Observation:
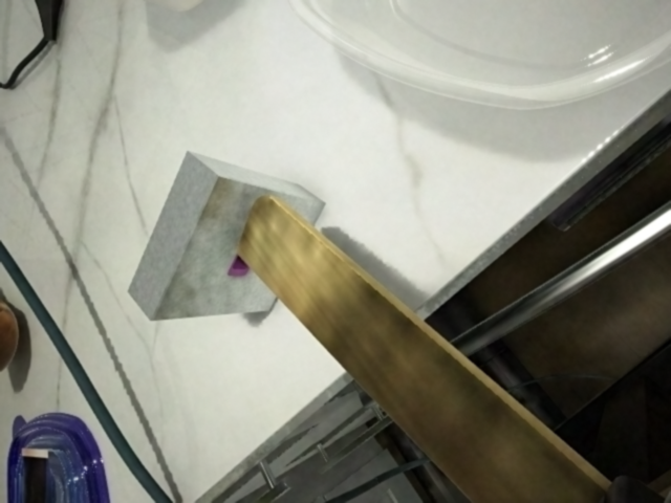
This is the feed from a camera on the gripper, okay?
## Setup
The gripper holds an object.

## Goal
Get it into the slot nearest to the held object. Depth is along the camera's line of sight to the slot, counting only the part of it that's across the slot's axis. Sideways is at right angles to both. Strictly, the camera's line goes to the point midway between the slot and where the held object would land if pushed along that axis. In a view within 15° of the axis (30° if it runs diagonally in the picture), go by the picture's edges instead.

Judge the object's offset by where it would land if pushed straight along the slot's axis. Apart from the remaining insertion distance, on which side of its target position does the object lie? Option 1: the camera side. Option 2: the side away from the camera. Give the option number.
1

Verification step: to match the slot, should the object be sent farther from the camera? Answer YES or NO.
YES

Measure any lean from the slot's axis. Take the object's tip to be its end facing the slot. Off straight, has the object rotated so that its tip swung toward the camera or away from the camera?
Away from the camera

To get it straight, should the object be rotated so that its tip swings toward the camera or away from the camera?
Toward the camera

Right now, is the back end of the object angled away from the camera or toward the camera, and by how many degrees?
Toward the camera, 14 degrees

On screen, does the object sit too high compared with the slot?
Yes

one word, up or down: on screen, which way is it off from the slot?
up
